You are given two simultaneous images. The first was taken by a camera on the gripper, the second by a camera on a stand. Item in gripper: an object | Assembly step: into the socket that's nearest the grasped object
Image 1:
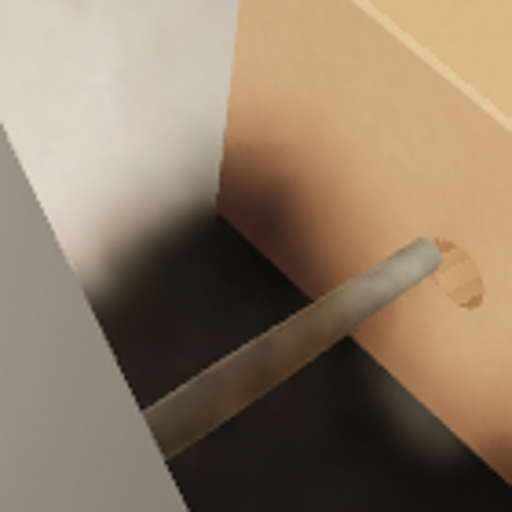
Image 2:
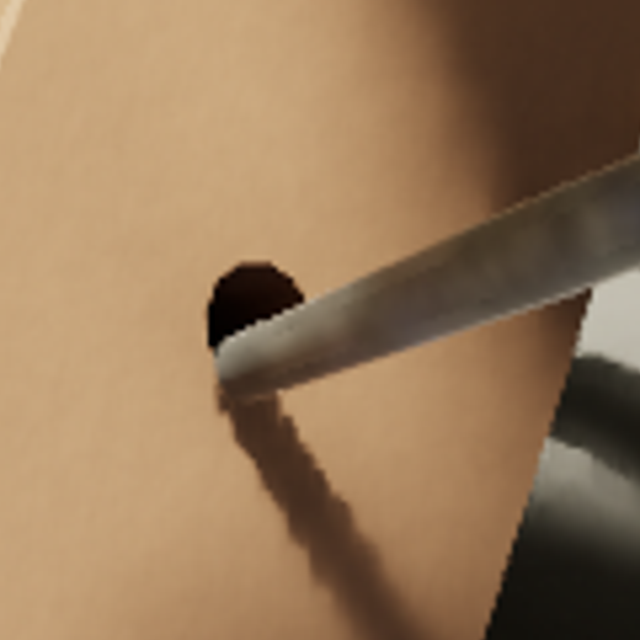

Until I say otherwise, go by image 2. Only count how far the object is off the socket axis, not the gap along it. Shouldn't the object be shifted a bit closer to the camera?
No
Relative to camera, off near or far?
Near
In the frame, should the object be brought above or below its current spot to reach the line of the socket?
Above
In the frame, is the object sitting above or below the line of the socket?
Below
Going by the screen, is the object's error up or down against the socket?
The error is down on the screen.
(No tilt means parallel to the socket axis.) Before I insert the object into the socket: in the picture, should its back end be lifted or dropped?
Dropped
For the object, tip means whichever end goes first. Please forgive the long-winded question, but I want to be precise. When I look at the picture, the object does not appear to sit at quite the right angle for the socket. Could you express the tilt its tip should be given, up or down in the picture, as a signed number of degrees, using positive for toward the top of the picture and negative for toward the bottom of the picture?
+6°
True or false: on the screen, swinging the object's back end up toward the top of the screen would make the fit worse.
True
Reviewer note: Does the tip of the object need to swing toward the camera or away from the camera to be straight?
The tip needs to swing 2° away from the camera.
